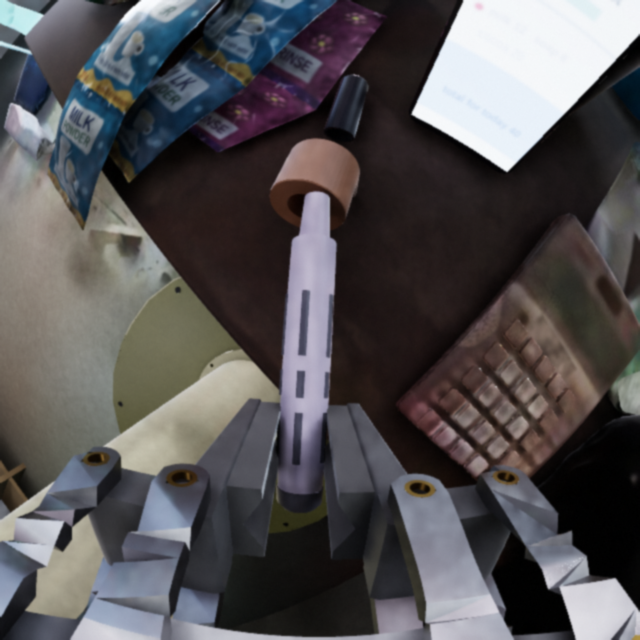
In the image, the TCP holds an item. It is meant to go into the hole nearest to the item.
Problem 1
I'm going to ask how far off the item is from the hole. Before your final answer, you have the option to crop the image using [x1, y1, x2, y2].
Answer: [150, 50, 430, 330]
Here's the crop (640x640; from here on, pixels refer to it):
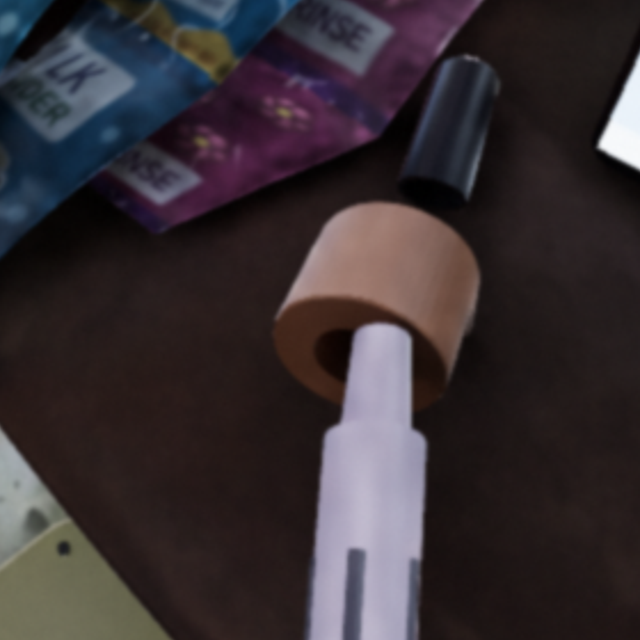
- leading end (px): x=382, y=338
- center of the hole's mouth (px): x=358, y=360
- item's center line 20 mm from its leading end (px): x=375, y=440
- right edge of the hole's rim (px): x=402, y=378
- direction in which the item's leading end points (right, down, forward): [0.06, -0.99, 0.15]
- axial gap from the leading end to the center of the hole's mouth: 0.0018 m
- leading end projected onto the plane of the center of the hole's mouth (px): x=385, y=330
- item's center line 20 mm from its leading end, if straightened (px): x=347, y=427

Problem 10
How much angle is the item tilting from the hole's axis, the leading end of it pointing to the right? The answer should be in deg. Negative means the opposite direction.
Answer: -14.9

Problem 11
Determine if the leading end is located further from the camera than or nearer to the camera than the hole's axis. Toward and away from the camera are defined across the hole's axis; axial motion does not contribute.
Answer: nearer

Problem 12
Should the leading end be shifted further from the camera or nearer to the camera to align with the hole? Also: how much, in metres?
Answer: further, 0.0117 m

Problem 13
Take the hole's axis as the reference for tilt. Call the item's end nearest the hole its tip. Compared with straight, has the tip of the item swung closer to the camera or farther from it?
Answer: closer

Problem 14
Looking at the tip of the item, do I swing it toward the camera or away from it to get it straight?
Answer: Away
